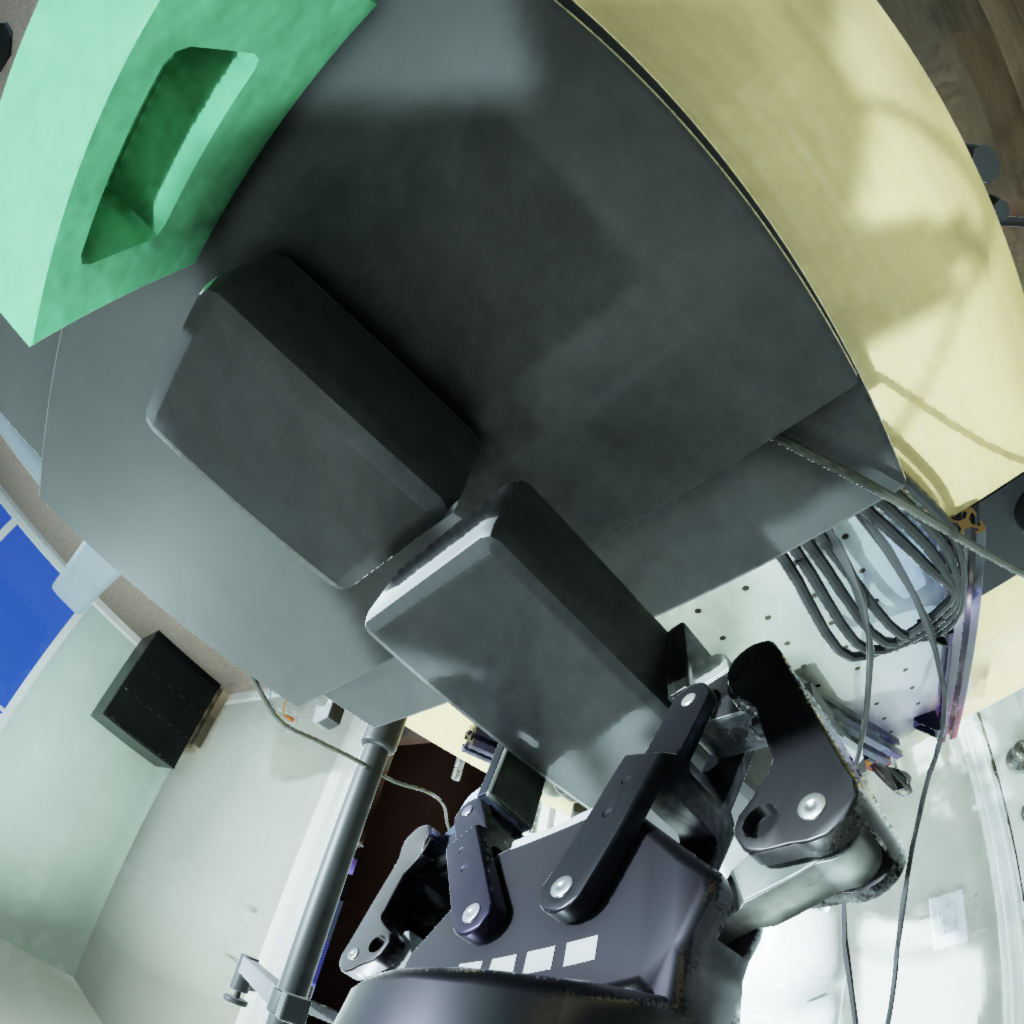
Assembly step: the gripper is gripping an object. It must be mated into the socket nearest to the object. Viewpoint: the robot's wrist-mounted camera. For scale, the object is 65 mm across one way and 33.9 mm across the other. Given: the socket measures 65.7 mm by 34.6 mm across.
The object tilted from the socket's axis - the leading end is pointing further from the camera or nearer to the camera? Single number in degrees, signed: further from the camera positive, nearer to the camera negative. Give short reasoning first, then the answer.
If it were straight, the object would be seen about 107° from end-on
It's seen about 99° from end-on
Its tail end leans 107 - 99 = 8° nearer to the camera, so its leading end points further from the camera
=> 8
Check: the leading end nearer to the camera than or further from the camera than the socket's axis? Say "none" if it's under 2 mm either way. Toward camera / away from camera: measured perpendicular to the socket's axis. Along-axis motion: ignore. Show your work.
Leading end at (433, 551), socket at (161, 157)
Gap along the axis ≈ 132.1 mm
Pushed straight in, it lands at (117, 258)
Its miss has a component of 36.4 px further from the camera
Scale that way ≈ 1.68 px/mm
Offset = 36.4 / 1.68 = 21.7 mm
=> further
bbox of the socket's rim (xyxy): [76, 45, 265, 270]
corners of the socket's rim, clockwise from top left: (174, 45), (265, 55), (159, 237), (76, 270)
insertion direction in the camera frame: [-0.68, -0.64, -0.35]
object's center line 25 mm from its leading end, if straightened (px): (491, 599)
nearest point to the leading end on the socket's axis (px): (518, 492)
